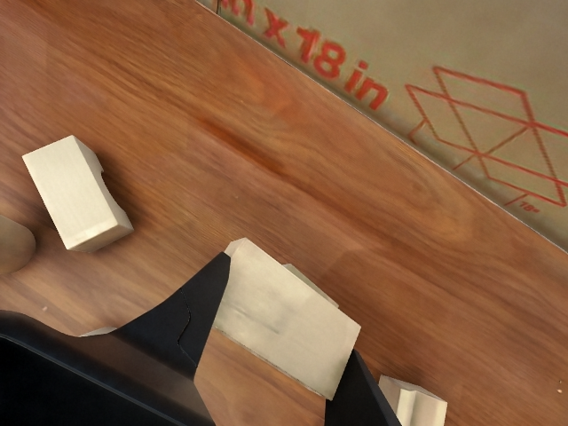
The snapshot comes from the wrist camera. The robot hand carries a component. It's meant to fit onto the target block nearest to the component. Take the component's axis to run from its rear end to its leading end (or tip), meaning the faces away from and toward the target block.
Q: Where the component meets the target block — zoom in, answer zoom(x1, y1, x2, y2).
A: zoom(150, 176, 400, 426)
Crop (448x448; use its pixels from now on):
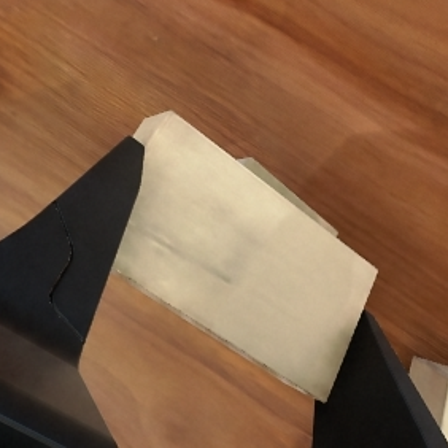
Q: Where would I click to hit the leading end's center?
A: x=217, y=253
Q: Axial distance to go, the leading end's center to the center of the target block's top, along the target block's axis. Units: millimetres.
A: Unclear from nearly end-on: about 5 to 21 mm. A side view would help.
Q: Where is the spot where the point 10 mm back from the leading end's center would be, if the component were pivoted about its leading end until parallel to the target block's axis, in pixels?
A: x=221, y=260
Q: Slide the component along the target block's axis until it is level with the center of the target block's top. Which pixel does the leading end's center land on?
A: x=211, y=245
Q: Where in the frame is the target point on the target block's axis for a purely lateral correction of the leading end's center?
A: x=268, y=249
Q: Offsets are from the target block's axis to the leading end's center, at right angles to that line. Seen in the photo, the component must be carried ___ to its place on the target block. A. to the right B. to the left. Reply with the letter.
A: A
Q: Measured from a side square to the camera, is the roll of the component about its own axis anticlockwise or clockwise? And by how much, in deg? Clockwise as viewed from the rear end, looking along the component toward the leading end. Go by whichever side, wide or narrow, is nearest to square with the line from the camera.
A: 19 degrees clockwise
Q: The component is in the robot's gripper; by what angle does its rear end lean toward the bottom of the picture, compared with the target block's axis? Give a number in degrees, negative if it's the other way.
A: -1
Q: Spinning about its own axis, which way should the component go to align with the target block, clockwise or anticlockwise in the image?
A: It should go clockwise.
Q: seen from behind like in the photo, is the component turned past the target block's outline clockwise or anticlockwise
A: anticlockwise
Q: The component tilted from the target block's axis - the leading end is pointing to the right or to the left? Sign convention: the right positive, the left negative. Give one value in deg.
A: -22
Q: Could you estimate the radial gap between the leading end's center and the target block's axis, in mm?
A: 11.4
